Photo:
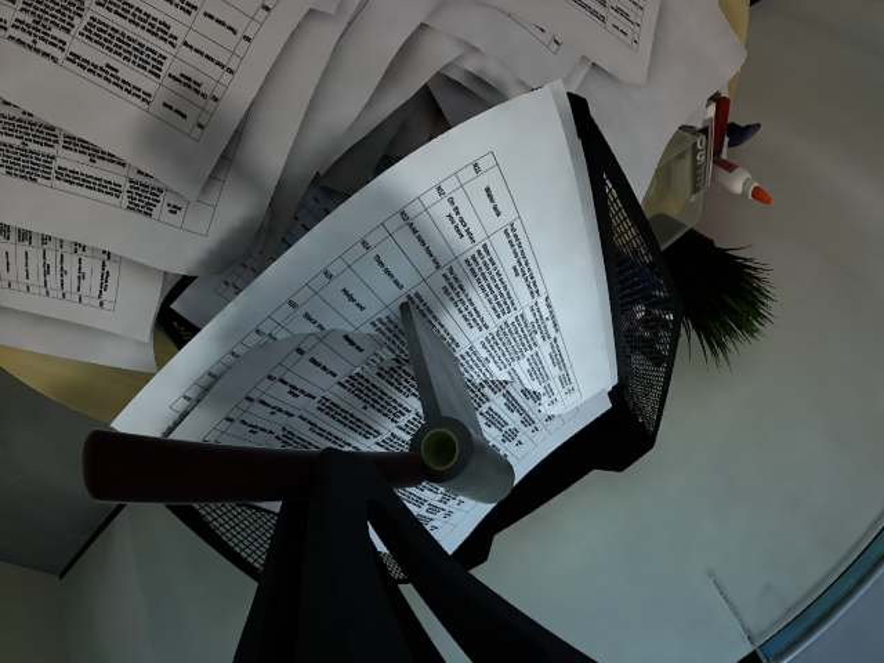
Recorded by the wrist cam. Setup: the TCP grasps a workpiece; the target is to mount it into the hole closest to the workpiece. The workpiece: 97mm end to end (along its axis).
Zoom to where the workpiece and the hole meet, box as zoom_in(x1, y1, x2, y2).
zoom_in(340, 380, 490, 530)
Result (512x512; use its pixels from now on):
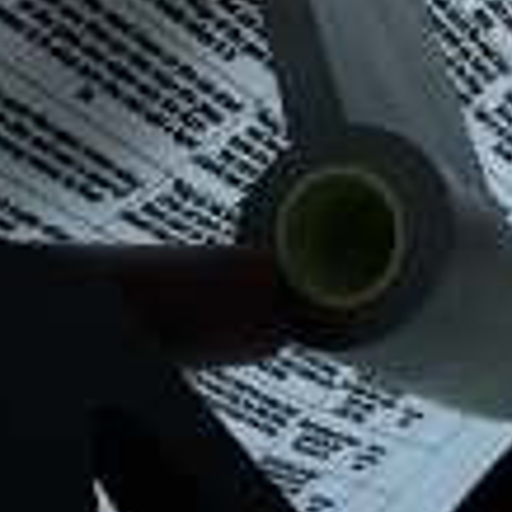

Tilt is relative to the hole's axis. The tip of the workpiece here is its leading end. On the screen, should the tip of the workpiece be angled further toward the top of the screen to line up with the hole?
No

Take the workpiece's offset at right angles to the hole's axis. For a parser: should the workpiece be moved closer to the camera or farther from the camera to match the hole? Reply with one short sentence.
It should be moved closer to the camera.

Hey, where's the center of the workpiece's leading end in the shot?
(252, 303)

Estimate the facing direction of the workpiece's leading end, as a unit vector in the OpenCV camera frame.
[0.46, 0.24, 0.85]

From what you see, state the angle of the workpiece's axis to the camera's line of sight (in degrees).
32 deg

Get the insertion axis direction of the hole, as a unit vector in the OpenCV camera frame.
[0.40, 0.48, 0.78]

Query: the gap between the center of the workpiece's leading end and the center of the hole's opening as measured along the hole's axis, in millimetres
1 mm

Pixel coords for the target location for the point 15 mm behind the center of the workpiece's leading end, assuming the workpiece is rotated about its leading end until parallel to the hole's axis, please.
(172, 265)

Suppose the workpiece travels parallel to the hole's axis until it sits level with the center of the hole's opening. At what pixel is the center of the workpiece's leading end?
(257, 305)
